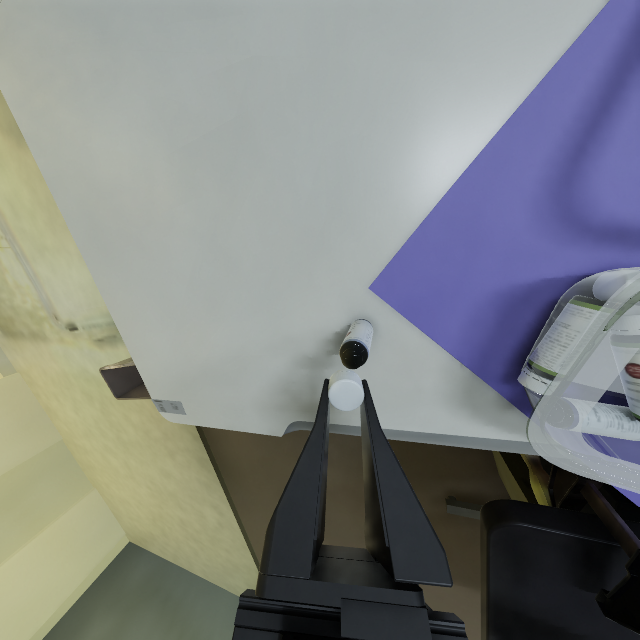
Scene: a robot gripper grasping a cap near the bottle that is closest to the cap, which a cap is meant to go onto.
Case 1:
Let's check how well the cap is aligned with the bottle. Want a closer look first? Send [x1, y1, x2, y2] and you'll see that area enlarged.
[300, 320, 400, 420]
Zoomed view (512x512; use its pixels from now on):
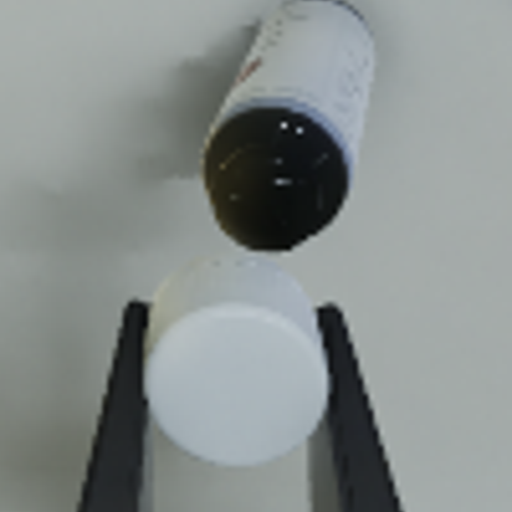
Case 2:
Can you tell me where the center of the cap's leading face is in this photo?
[230, 326]
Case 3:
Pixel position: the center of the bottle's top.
[263, 206]
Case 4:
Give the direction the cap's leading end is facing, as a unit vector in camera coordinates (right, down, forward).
[0.08, -0.23, 0.97]
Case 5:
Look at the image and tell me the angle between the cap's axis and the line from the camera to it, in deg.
31.0
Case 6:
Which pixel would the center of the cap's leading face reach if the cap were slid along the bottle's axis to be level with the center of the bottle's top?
[265, 220]
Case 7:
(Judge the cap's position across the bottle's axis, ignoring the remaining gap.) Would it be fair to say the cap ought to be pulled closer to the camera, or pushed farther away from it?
pulled
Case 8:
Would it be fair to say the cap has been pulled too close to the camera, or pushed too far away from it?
pushed
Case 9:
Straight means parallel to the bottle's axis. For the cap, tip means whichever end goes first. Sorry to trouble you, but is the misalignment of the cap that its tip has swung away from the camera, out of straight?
Yes
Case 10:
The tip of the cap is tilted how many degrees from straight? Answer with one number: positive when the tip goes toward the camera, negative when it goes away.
-8.7°
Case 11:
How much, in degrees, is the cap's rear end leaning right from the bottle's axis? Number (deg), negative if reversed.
11.7
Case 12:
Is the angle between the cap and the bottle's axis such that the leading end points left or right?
Left
